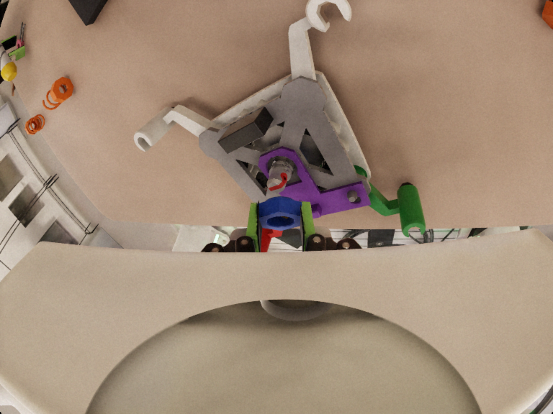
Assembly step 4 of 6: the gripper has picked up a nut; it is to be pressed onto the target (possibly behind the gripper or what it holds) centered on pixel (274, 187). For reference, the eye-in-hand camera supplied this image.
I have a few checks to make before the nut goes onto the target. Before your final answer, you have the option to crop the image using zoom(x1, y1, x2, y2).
zoom(230, 140, 330, 240)
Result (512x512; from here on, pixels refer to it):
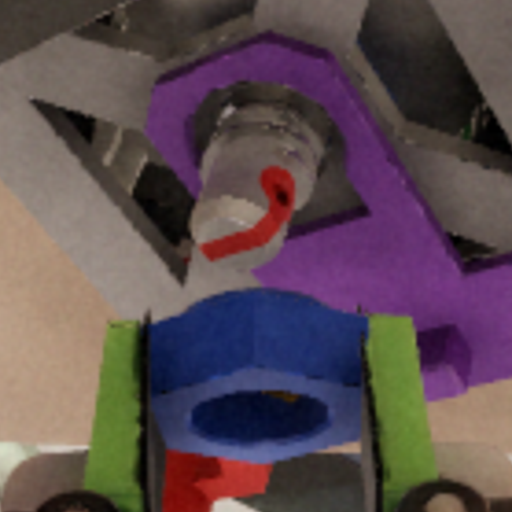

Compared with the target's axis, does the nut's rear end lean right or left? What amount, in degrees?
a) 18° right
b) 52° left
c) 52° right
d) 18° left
a

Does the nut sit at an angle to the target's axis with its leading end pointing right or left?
left

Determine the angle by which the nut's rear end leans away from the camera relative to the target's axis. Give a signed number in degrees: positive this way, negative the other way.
+12

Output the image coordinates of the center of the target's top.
[231, 244]

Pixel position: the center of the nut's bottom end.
[256, 326]

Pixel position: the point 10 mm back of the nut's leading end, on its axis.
[258, 384]

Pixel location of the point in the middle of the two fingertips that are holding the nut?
[258, 367]

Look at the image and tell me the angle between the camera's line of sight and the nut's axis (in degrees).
63

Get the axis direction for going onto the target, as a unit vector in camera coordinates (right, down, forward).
[0.24, -0.73, 0.64]

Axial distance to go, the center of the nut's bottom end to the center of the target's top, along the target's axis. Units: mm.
15.4 mm

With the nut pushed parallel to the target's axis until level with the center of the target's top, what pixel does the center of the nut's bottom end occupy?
[278, 260]
